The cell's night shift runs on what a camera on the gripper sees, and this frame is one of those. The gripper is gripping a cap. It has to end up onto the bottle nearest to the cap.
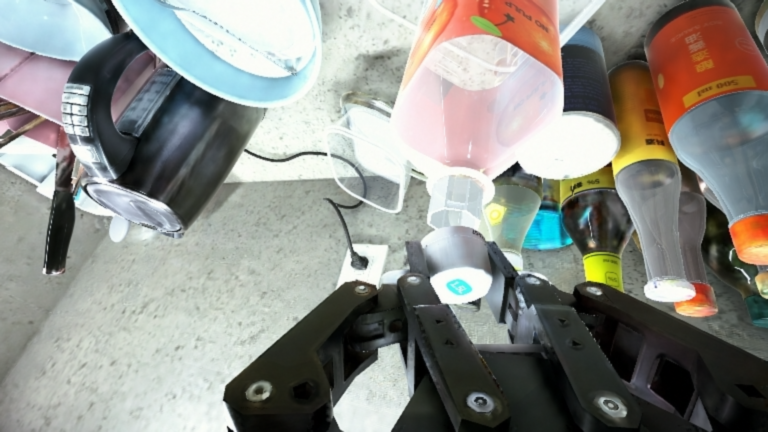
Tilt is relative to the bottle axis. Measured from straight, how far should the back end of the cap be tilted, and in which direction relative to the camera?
12°, away from the camera
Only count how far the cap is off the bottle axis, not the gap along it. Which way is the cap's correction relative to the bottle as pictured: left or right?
Left
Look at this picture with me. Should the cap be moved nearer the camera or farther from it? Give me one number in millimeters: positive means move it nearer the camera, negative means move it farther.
+8 mm
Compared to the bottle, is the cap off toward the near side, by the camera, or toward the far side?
Toward the far side, 8 mm.
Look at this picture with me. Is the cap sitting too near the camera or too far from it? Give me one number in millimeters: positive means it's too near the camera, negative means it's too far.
-8 mm
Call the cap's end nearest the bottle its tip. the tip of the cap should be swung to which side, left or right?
right
